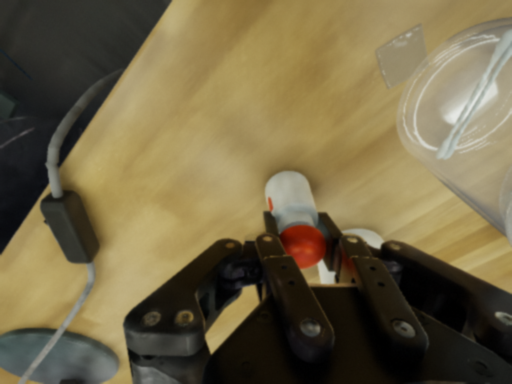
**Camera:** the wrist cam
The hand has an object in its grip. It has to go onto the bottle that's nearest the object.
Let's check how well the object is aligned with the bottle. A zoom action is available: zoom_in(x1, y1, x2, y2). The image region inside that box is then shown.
zoom_in(250, 180, 350, 280)
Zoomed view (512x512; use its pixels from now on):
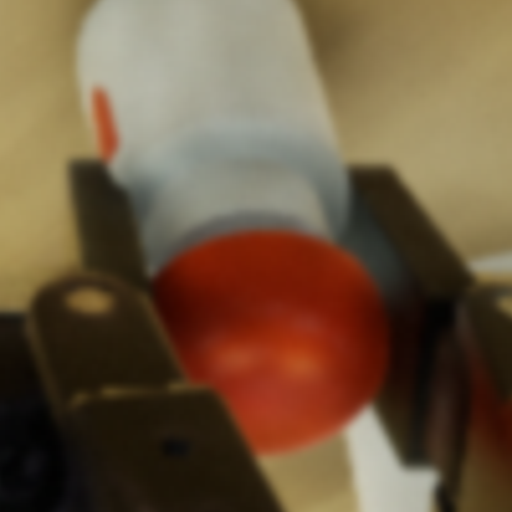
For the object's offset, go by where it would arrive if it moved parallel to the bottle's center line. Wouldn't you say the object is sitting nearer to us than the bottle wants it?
No
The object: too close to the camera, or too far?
Too far
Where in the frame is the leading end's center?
(253, 323)
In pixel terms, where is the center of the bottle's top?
(245, 280)
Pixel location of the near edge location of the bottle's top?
(228, 211)
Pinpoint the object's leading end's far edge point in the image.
(273, 407)
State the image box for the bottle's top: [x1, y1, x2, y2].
[153, 210, 338, 345]
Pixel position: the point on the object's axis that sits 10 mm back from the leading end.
(268, 388)
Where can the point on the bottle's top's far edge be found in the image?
(261, 344)
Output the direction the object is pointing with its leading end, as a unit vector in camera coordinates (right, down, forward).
[-0.02, -0.55, 0.84]
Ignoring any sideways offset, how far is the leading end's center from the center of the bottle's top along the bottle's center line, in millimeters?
4.0 mm
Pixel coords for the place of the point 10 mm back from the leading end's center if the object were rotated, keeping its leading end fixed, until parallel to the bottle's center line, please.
(269, 389)
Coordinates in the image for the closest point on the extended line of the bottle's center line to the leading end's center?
(251, 304)
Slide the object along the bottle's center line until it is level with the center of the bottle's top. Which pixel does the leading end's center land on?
(247, 299)
